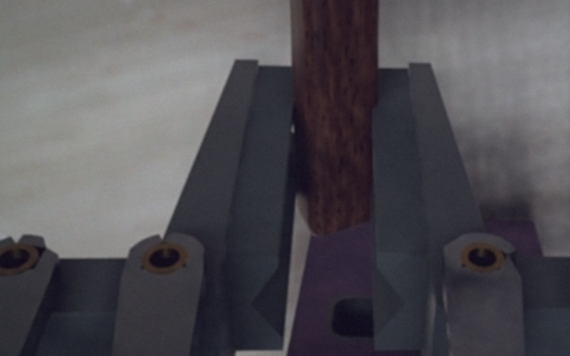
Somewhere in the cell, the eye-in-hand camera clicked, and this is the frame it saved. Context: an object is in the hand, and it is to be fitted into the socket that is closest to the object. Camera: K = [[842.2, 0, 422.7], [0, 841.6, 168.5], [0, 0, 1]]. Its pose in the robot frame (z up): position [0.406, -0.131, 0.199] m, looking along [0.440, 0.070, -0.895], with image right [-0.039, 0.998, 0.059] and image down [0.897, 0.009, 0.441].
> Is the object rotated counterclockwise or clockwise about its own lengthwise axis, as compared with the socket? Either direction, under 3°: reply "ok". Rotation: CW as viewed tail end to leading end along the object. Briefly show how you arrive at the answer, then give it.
Across its leading end, its midline runs from (306, 231) to (366, 213)
Matched to the socket, that would run from (303, 220) to (369, 223)
So it's rolled about 28° counterclockwise
So: counterclockwise

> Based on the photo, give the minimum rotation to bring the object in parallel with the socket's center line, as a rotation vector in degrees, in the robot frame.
[0, -10, 0]

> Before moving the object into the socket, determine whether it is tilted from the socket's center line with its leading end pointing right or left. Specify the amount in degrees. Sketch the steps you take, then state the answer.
Leading end at (336, 222)
30 mm back along its center line: (335, 97)
If it were straight, that would be at (335, 85)
The difference has a component of 0.4 px right
At about 5.32 px/mm, that's 0.4 / 5.32 = 0.1 mm
Its tail end leans asin(0.1 / 30) = 0° that way
So: 0°

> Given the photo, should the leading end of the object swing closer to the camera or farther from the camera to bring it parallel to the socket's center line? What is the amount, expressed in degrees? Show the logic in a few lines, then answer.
Leading end at (336, 222)
30 mm back along its center line: (335, 97)
If it were straight, that would be at (335, 85)
The difference has a component of 9.5 px closer to the camera
At about 1.9 px/mm, that's 9.5 / 1.9 = 5.0 mm
Its tail end leans asin(5.0 / 30) = 10° that way, so its leading end points farther from the camera
So: 10° closer

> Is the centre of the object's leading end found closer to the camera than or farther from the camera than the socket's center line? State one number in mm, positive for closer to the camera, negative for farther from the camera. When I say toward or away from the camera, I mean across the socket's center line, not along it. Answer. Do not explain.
0.5

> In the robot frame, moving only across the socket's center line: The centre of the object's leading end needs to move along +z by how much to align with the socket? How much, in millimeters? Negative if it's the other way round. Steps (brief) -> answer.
Move right ≈ 7.9 mm, along [0.00, 1.00, -0.01]
Move farther from the camera ≈ 0.5 mm, along [0.00, -0.01, -1.00]
z: 7.9 × -0.01 + 0.5 × -1.0 = -0.6 mm
So: -0.6

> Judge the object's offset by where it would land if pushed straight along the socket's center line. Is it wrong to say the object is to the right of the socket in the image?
Yes

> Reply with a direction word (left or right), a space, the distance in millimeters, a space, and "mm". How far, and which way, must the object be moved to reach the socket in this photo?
right 7.9 mm

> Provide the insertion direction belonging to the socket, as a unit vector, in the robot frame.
[1.00, 0.00, 0.00]

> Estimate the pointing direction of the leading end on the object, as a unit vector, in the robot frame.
[0.99, 0.00, -0.17]

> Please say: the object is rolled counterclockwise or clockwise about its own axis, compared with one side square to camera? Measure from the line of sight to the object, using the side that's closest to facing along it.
counterclockwise

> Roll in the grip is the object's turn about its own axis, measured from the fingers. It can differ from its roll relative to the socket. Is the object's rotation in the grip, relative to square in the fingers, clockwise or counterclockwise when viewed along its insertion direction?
Counterclockwise

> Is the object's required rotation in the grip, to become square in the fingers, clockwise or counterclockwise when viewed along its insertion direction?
Clockwise

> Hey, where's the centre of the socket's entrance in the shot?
(373, 317)

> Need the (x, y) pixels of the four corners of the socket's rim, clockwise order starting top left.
(334, 297), (413, 299), (414, 338), (329, 336)

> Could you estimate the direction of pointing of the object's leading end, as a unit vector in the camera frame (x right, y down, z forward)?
[-0.05, 0.81, 0.58]

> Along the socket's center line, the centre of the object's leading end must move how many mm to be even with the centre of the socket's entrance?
24.5 mm

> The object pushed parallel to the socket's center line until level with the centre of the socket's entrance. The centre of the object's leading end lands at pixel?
(337, 318)
